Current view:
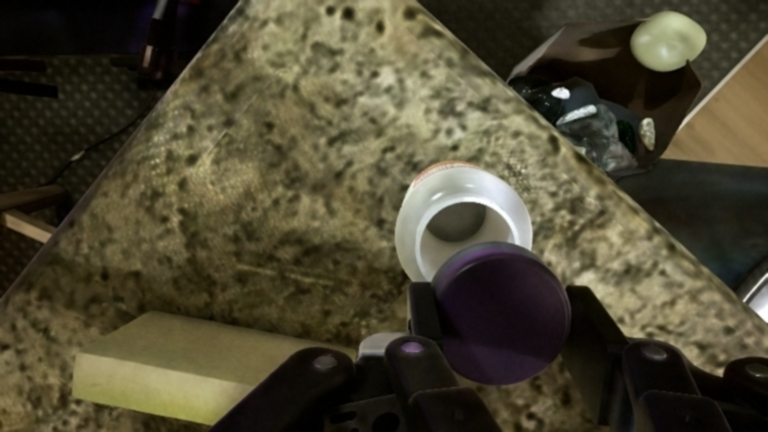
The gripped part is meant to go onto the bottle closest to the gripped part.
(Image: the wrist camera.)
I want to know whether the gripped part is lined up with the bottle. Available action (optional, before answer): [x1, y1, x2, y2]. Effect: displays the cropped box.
[320, 112, 640, 432]
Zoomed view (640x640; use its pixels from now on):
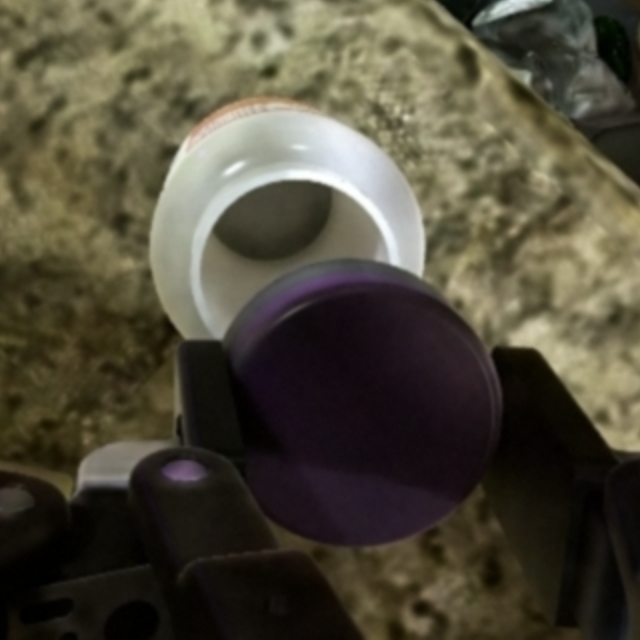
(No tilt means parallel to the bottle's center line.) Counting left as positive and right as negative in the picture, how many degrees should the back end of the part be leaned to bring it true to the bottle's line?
4°
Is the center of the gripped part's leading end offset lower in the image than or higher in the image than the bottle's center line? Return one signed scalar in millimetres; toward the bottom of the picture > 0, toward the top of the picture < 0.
13.3
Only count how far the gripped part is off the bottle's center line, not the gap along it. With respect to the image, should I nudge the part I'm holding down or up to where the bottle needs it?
up
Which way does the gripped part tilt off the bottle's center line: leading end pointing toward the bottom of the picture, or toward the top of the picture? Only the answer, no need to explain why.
Up
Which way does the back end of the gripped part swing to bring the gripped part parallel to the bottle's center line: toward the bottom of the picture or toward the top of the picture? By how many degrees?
5° up
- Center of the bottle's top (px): [294, 273]
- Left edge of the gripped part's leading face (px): [211, 386]
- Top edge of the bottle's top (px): [296, 168]
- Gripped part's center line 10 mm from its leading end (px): [357, 411]
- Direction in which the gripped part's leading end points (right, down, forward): [0.00, -0.22, 0.98]
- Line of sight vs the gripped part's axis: 24°
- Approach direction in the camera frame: [0.07, -0.13, 0.99]
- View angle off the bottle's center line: 11°
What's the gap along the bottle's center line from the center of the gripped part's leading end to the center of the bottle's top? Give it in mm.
Can't tell exactly from nearly end-on: probably 2 to 22 mm. A look from the side would settle it.
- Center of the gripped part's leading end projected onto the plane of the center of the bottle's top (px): [331, 353]
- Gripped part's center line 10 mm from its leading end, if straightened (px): [351, 405]
